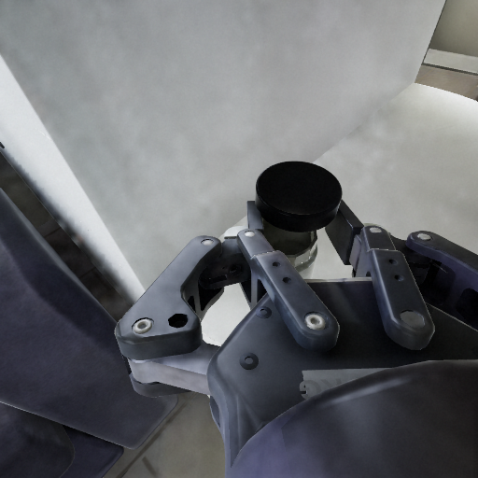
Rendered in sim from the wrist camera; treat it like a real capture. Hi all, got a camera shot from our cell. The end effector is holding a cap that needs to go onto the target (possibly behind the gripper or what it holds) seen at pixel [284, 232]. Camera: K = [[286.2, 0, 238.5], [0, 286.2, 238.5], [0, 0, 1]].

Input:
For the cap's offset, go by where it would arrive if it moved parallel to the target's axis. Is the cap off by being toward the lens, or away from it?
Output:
Away from the lens, 4.2 mm.
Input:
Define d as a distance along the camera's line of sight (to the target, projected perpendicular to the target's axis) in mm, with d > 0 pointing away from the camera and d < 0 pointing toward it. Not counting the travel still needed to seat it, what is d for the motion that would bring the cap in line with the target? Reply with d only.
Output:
-4.2
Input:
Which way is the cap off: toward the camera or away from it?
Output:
Away from the camera, 4.2 mm.
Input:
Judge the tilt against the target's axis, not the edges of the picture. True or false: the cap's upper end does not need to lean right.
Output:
true
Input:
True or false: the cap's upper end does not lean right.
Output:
false
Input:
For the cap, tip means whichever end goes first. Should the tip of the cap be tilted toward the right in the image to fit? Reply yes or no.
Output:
yes
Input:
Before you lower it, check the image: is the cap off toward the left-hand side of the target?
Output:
No
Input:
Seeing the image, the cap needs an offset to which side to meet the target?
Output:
The left
